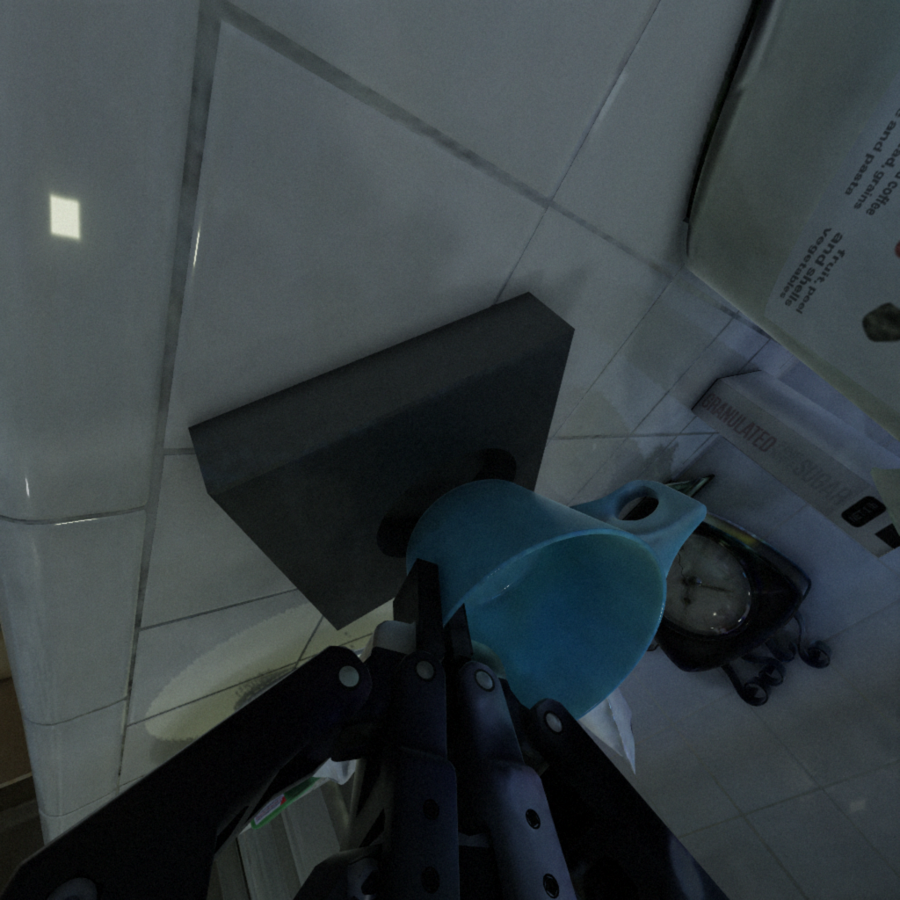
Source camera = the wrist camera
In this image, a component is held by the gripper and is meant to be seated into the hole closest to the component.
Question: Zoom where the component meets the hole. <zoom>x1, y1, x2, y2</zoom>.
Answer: <zoom>250, 390, 610, 750</zoom>
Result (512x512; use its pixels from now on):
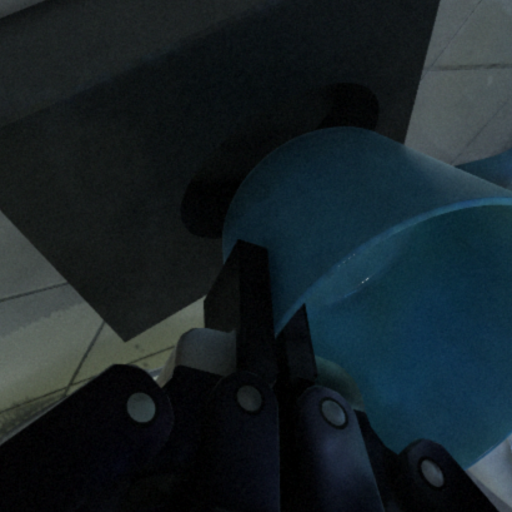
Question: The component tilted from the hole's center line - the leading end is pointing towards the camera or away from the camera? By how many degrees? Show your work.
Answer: If it were straight, the component would be seen about 70° from end-on
It's seen about 44° from end-on
Its back end leans 70 - 44 = 26° towards the camera, so its leading end points away from the camera
Answer: away, 26°
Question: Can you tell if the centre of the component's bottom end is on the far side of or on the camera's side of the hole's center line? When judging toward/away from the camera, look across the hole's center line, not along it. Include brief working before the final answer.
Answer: Leading end at [319, 215], hole at [285, 166]
Gap along the axis ≈ 19.5 mm
Pushed straight in, it lands at [288, 170]
Its miss has a component of 5.2 px away from the camera
Scale that way ≈ 1.24 px/mm
Offset = 5.2 / 1.24 = 4.2 mm
Answer: far side
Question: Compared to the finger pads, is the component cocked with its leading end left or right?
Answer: left
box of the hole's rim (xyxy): [181, 82, 378, 238]
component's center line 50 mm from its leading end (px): [397, 326]
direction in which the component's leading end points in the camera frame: [-0.36, -0.40, 0.84]
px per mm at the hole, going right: 2.9
